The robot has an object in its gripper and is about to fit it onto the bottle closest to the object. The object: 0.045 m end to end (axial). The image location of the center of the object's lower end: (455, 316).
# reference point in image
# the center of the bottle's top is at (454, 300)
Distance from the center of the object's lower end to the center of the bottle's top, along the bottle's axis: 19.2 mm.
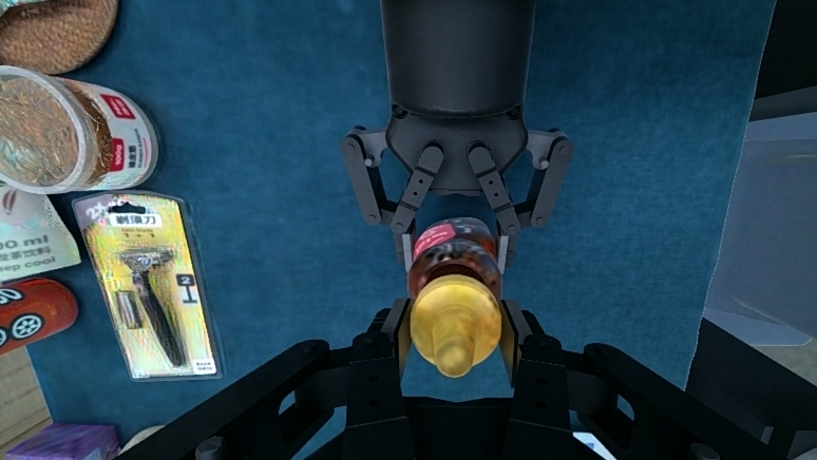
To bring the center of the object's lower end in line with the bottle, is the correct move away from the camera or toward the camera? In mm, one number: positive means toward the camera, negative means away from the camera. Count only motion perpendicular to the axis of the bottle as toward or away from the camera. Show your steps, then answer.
Leading end at (455, 316), bottle at (454, 300)
Gap along the axis ≈ 19.2 mm
Pushed straight on, it lands at (455, 300)
Its miss has a component of 0.2 px away from the camera
Scale that way ≈ 1.72 px/mm
Offset = 0.2 / 1.72 = 0.1 mm
=> 0.1
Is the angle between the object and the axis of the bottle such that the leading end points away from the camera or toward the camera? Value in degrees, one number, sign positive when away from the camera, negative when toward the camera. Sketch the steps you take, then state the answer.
Leading end at (455, 316)
30 mm back along its center line: (455, 339)
If it were straight, that would be at (455, 349)
The difference has a component of 8.8 px toward the camera
At about 2.25 px/mm, that's 8.8 / 2.25 = 3.9 mm
Its rear end leans asin(3.9 / 30) = 7° that way, so its leading end points away from the camera
=> 7
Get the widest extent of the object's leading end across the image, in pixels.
86 px
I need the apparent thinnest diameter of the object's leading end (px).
82 px
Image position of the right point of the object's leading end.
(498, 316)
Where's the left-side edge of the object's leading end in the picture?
(412, 315)
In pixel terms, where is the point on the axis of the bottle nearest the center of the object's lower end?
(454, 316)
